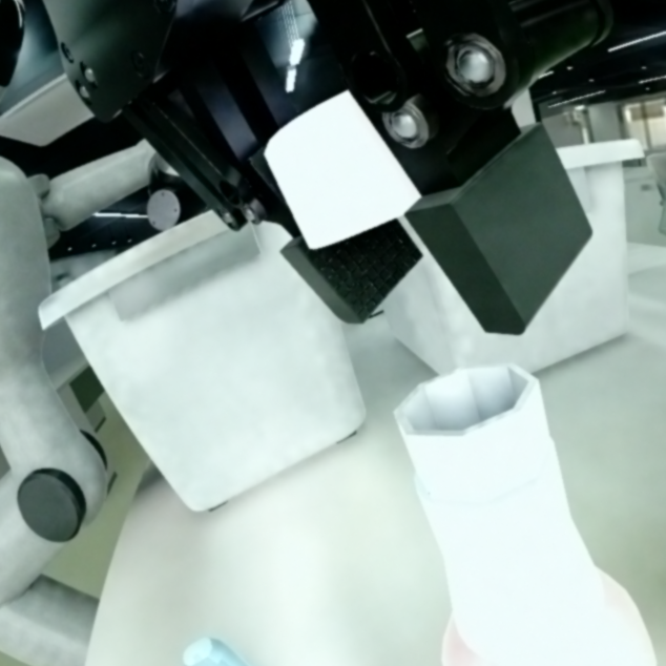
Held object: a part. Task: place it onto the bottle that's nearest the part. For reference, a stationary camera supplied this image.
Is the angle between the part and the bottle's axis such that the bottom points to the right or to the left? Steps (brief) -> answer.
Bottom at (405, 200)
10 mm back along its center line: (379, 138)
If it were straight, that would be at (388, 135)
The difference has a component of 9.5 px to the left
At about 7.29 px/mm, that's 9.5 / 7.29 = 1.3 mm
Its back end leans asin(1.3 / 10) = 7° that way, so its bottom points to the right
Answer: right
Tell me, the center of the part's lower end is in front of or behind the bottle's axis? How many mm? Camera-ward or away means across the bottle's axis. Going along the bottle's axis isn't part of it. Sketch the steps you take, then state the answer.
Bottom at (405, 200), bottle at (463, 395)
Gap along the axis ≈ 32.3 mm
Pushed straight on, it lands at (461, 396)
Its miss has a component of 0.4 px toward the viewer
Scale that way ≈ 2.67 px/mm
Offset = 0.4 / 2.67 = 0.1 mm
Answer: 0.1 mm in front
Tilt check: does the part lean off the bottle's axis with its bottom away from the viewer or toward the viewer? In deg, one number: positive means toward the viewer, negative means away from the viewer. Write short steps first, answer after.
If it were straight, the part would be seen about 89° from end-on
It's seen about 85° from end-on
Its back end leans 89 - 85 = 4° toward the viewer, so its bottom points away from the viewer
Answer: -4
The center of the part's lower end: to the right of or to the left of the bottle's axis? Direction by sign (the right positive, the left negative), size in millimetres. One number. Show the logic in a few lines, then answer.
Bottom at (405, 200), bottle at (463, 395)
Gap along the axis ≈ 32.3 mm
Pushed straight on, it lands at (461, 396)
Its miss has a component of 2.8 px to the left
Scale that way ≈ 6.1 px/mm
Offset = 2.8 / 6.1 = 0.5 mm
Answer: -0.5
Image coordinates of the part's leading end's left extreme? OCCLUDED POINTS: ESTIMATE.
(311, 245)
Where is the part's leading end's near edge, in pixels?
(409, 212)
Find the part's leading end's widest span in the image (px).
214
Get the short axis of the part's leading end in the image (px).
19
